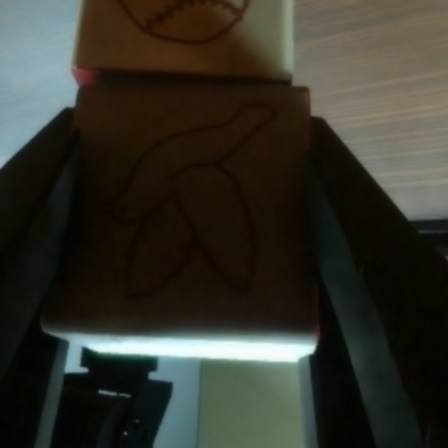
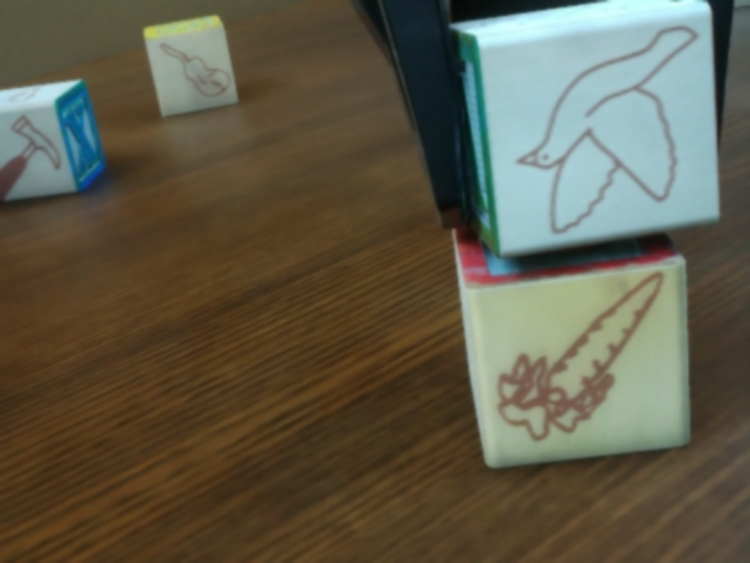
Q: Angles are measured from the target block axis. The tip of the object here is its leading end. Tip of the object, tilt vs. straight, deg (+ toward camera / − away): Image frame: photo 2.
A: 6°
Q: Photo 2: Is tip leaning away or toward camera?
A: toward
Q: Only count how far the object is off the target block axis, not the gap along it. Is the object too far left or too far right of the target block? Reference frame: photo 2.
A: right
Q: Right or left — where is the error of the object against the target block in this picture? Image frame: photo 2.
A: Right
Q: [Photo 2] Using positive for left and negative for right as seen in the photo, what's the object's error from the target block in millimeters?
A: -3.2 mm
